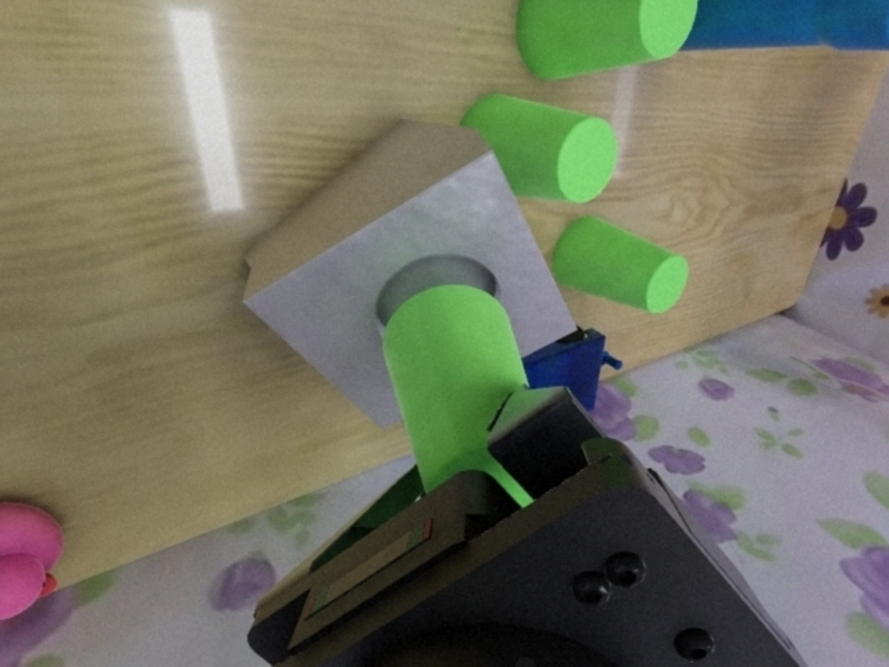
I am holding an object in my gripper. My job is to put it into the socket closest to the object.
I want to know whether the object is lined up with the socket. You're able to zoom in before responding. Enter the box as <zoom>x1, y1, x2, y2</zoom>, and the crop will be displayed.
<zoom>270, 230, 610, 570</zoom>
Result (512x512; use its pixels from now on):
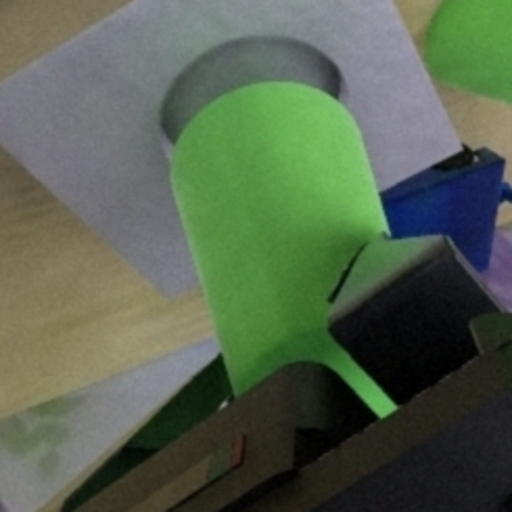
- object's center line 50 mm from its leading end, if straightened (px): (302, 289)
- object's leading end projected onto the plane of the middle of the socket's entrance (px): (257, 128)
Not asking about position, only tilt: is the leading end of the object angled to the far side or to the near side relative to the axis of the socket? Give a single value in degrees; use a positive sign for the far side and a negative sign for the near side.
+4
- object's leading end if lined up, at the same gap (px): (267, 161)
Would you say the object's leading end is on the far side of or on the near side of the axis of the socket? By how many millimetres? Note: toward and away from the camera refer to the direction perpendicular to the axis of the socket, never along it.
far side, 2.8 mm
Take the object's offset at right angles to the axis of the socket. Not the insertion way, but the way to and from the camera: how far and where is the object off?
2.8 mm too far from the camera
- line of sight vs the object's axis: 37 degrees
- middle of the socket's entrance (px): (256, 121)
